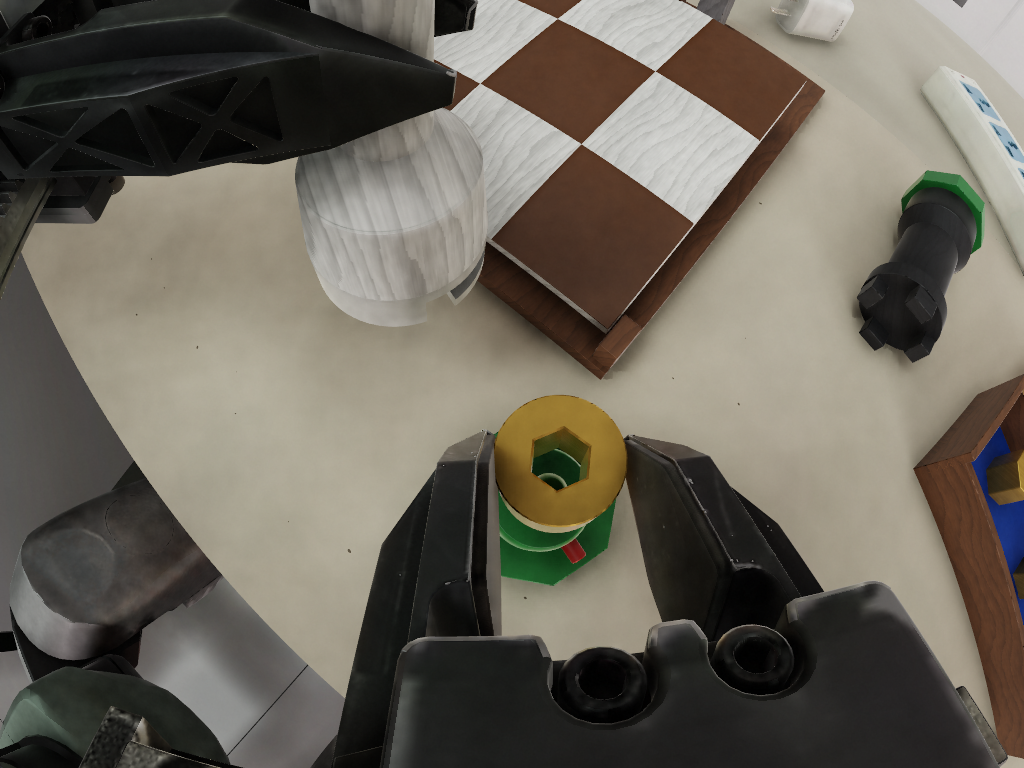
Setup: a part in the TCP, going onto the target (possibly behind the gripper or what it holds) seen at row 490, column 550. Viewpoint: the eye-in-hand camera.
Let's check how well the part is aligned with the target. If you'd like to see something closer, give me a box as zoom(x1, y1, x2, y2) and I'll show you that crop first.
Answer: zoom(490, 400, 660, 570)
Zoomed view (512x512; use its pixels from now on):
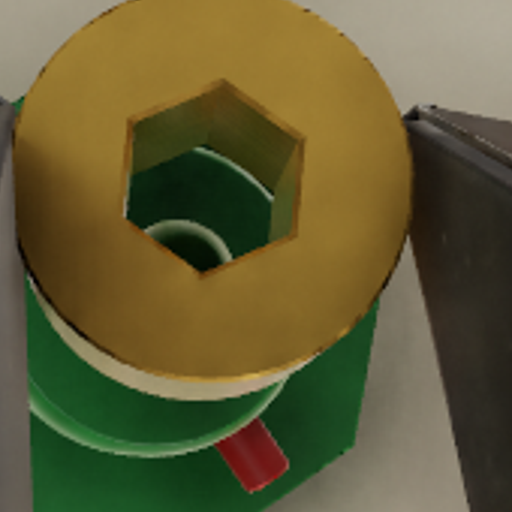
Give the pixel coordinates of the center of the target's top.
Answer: (183, 273)
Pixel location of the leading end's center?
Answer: (197, 225)
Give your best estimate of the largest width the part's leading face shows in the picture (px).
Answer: 351 px
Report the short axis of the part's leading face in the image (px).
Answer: 342 px
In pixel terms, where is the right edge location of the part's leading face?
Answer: (371, 220)
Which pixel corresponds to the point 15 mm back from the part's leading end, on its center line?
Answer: (210, 183)
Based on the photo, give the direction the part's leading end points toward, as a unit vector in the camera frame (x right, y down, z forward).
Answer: [0.03, 0.35, 0.94]
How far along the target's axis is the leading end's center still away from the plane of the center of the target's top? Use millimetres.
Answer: Can't tell exactly when looking along the axis: roughly 0 to 13 mm. A side view would help.
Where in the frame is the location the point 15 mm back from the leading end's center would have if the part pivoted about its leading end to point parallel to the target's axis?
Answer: (233, 193)
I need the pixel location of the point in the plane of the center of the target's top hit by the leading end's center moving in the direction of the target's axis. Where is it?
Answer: (192, 229)
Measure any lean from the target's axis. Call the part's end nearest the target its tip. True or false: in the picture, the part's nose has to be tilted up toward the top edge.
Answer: True
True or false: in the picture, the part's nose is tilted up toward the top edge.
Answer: False
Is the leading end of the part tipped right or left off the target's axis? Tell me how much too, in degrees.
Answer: Right, 5.7 degrees
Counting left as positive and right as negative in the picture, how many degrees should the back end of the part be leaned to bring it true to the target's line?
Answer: -5.7°
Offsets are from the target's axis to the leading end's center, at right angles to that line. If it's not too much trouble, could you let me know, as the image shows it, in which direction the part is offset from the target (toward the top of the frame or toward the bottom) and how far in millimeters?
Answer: Toward the top of the frame, 3.4 mm
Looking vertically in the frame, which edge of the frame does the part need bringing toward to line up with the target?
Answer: The bottom edge
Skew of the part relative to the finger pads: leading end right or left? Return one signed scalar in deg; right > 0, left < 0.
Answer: 0.0
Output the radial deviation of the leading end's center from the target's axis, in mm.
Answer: 3.4 mm
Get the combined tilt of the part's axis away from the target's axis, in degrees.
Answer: 6.2 degrees
